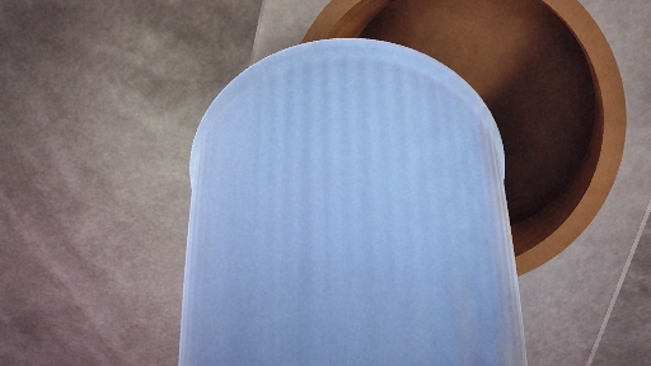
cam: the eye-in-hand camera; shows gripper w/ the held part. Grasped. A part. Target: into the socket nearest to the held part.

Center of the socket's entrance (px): (442,127)
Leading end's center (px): (346,181)
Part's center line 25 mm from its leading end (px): (348,241)
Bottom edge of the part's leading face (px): (344,293)
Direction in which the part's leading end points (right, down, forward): [0.01, -0.59, 0.81]

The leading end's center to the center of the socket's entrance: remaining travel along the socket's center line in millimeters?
Unclear from nearly end-on: about 2 to 24 mm. A look from the side would help.
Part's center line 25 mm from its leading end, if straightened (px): (318,203)
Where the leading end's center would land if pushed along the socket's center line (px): (365,166)

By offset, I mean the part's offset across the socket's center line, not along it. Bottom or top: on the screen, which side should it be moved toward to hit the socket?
top

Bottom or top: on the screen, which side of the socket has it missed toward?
bottom

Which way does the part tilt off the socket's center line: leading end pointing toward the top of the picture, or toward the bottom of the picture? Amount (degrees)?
23° up

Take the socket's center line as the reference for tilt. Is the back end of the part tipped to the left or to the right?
right

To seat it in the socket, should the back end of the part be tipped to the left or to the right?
left
